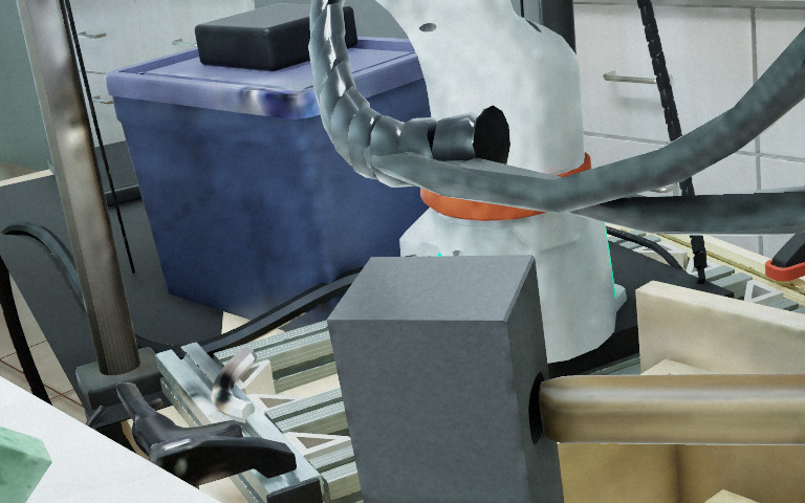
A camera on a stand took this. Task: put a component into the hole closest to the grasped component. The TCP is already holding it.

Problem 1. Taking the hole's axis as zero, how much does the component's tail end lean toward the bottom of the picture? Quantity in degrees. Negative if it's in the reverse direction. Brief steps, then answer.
Leading end at (543, 409)
50 mm back along its center line: (776, 410)
If it were straight, that would be at (776, 416)
The difference has a component of 5.4 px toward the top of the picture
At about 4.76 px/mm, that's 5.4 / 4.76 = 1.1 mm
Its tail end leans asin(1.1 / 50) = 1° that way, so its leading end points toward the bottom of the picture
Answer: -1

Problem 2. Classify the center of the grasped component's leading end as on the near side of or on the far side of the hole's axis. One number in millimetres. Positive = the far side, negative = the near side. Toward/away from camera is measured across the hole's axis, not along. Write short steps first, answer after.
Leading end at (543, 409), hole at (537, 407)
Gap along the axis ≈ 0.3 mm
Pushed straight in, it lands at (542, 409)
Its miss has a component of 5.2 px to the far side
Scale that way ≈ 0.97 px/mm
Offset = 5.2 / 0.97 = 5.4 mm
Answer: 5.4
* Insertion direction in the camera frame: [-0.95, 0.02, 0.32]
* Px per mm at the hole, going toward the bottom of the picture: 4.6
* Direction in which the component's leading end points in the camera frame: [-0.95, 0.04, 0.32]
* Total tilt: 1°
